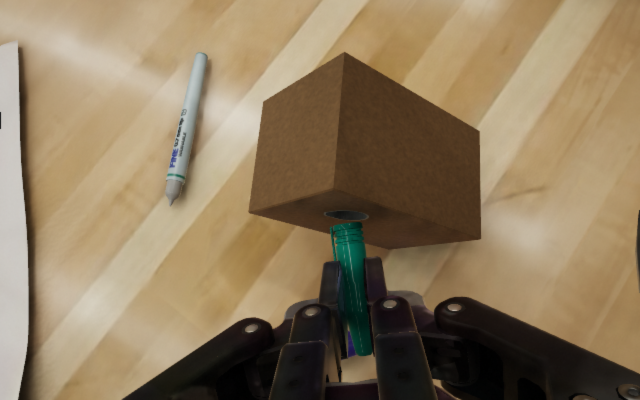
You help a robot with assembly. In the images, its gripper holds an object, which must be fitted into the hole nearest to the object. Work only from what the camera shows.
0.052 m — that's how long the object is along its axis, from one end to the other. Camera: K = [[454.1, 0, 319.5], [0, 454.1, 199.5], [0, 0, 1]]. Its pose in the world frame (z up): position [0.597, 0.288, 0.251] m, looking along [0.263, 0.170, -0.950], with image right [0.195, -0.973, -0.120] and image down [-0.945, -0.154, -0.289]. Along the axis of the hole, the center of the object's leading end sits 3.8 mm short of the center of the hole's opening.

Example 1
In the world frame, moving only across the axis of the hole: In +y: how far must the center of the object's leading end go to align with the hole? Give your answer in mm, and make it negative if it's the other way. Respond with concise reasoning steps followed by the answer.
Move right ≈ 0.0 mm, along [0.11, -0.99, -0.08]
Move away from the camera ≈ 0.3 mm, along [-0.01, 0.08, -1.00]
y: 0.0 × -0.99 + 0.3 × 0.08 = 0.0 mm
=> 0.0
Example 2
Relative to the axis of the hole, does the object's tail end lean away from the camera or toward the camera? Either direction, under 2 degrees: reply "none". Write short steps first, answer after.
If it were straight, the object would be seen about 77° from end-on
It's seen about 85° from end-on
Its tail end leans 85 - 77 = 8° away from the camera, so its leading end points toward the camera
=> Away
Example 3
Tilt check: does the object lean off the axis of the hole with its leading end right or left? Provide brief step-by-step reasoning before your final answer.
Leading end at (345, 224)
50 mm back along its center line: (363, 349)
If it were straight, that would be at (336, 352)
The difference has a component of 28.0 px right
At about 2.6 px/mm, that's 28.0 / 2.6 = 10.8 mm
Its tail end leans asin(10.8 / 50) = 12° that way, so its leading end points left
=> Left
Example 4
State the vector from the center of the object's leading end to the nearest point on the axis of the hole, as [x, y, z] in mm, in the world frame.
[0.0, 0.0, -0.3]
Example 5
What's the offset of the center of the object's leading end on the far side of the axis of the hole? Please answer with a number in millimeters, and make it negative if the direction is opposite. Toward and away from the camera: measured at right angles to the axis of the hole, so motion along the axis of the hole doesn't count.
-0.3
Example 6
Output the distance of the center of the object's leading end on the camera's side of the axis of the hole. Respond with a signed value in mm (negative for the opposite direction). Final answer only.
0.3
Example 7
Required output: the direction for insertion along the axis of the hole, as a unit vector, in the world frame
[0.99, 0.11, 0.00]
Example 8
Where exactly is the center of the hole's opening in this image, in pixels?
(346, 215)
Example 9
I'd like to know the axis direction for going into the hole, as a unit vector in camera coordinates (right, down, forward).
[0.09, -0.96, 0.28]
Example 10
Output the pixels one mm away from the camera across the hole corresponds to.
0.6
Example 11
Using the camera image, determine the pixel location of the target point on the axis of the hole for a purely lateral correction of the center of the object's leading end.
(345, 224)
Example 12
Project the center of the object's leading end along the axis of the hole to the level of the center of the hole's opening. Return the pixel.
(346, 215)
